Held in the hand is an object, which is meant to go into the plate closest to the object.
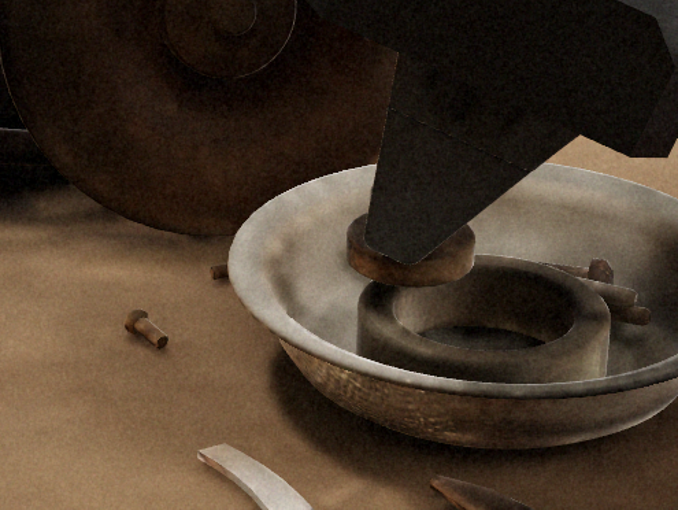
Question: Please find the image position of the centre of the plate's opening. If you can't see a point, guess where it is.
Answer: (495, 262)

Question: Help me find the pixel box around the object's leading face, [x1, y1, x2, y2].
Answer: [345, 232, 473, 289]

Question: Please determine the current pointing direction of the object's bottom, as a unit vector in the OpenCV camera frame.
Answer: [-0.04, 0.90, 0.43]

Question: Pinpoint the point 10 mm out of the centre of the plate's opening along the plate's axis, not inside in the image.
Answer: (498, 216)

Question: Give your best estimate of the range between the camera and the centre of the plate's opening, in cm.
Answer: 51.9 cm

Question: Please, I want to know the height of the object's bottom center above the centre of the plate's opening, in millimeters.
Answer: 1.2

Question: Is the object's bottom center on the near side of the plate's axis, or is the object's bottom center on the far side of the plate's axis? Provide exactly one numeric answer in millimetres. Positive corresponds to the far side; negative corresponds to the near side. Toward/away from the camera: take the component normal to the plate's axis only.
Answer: -3.6

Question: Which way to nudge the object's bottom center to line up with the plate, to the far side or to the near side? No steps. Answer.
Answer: Far side
